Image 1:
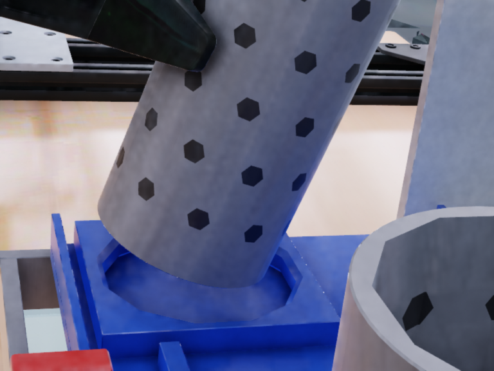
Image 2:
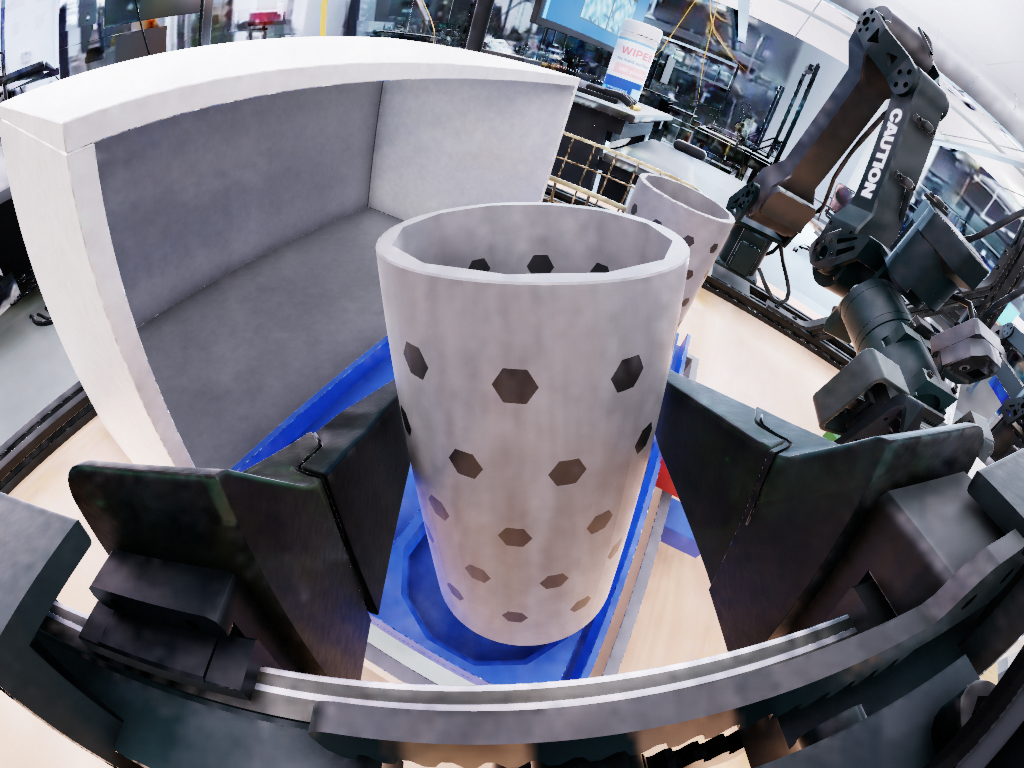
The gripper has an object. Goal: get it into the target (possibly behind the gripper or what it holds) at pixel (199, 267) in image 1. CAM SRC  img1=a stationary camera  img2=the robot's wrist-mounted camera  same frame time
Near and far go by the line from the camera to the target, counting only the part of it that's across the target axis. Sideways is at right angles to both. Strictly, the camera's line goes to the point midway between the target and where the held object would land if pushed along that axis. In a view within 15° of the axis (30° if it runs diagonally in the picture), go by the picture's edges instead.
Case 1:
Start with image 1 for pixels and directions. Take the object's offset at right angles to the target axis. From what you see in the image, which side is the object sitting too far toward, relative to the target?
The left
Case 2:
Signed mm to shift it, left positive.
-6.3 mm
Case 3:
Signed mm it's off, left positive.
6.3 mm
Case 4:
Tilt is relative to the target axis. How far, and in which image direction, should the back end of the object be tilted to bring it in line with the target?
17° to the left
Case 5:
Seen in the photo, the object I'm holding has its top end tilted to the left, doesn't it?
No
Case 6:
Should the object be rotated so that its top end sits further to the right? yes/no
no
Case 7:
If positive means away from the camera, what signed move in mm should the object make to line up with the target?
+3.8 mm
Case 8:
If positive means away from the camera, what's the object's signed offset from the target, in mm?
-3.8 mm
